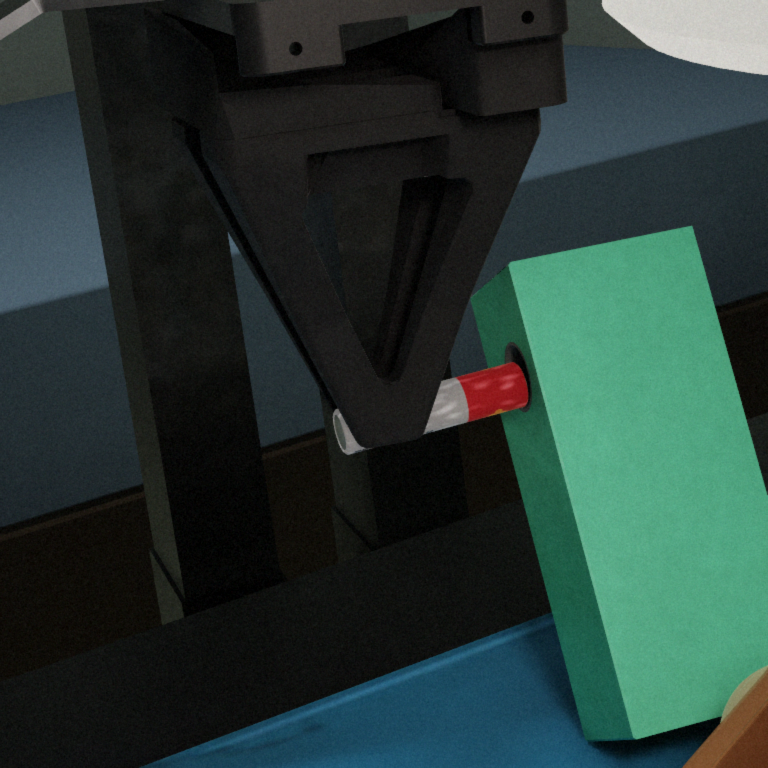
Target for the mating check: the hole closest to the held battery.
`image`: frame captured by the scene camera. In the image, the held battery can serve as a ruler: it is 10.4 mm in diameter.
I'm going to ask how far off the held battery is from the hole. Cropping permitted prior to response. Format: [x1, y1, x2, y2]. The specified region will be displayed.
[420, 290, 600, 470]
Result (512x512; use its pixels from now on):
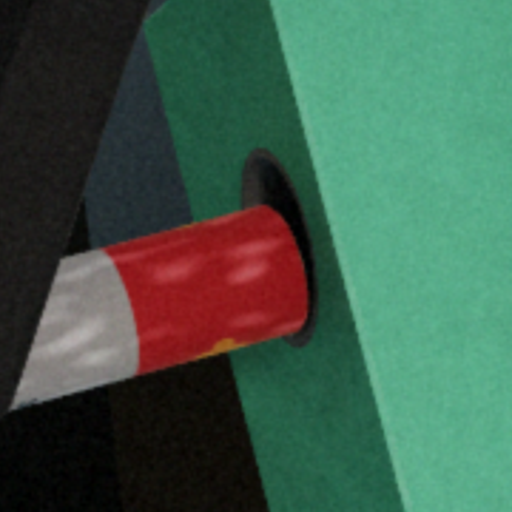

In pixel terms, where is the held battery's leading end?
x=297, y=263

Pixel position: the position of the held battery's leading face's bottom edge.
x=313, y=325

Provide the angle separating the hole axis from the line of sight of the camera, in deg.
71°

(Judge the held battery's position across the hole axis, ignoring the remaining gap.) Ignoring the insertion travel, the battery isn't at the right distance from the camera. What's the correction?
Move it farther from the camera.

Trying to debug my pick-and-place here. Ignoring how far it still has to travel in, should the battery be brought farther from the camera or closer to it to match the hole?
Farther

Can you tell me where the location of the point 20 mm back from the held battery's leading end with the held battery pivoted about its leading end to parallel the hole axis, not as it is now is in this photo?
x=60, y=315

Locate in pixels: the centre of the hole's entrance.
x=278, y=248

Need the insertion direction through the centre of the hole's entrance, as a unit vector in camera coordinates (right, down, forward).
[0.94, -0.20, 0.26]

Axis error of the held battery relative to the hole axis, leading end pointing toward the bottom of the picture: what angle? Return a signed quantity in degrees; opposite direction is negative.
-3

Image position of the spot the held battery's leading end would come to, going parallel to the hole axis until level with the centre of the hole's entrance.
x=303, y=262

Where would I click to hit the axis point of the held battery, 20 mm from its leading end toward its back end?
x=61, y=327

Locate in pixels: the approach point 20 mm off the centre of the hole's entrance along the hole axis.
x=44, y=298

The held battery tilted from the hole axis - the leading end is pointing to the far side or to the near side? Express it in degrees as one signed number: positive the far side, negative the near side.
-2

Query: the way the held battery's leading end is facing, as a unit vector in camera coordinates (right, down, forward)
[0.94, -0.25, 0.23]

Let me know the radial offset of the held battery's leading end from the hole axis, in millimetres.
5 mm
